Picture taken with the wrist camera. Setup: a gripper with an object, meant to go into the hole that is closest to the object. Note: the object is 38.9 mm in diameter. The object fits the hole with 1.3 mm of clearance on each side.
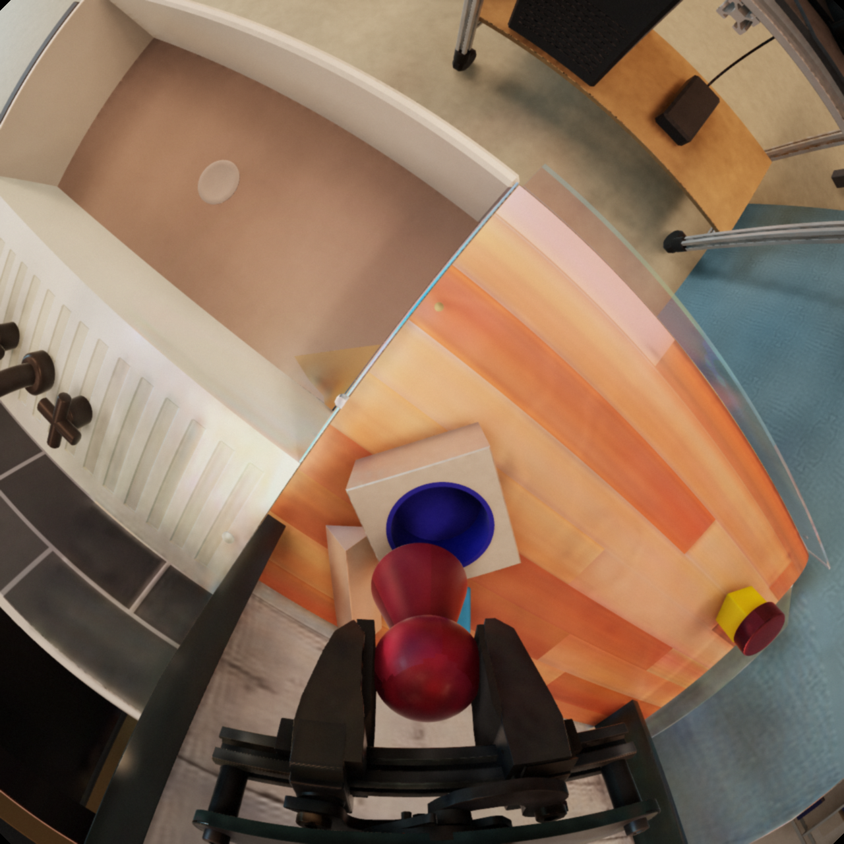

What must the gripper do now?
Tilt the object's rear end 2 degrees left and 14 degrees farther from the camera, pivoting on its leading end. Move the object 10 mm right and 16 mm closer to the camera. Then slide it straight in.
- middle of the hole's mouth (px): (440, 530)
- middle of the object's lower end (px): (419, 585)
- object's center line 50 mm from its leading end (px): (425, 656)
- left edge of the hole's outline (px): (391, 533)
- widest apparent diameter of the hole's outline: 99 px
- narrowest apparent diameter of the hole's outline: 82 px
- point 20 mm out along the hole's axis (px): (443, 558)
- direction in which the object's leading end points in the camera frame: [-0.04, -0.05, 1.00]
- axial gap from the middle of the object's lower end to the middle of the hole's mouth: 16 mm
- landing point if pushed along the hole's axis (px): (418, 562)
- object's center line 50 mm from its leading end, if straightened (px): (421, 684)
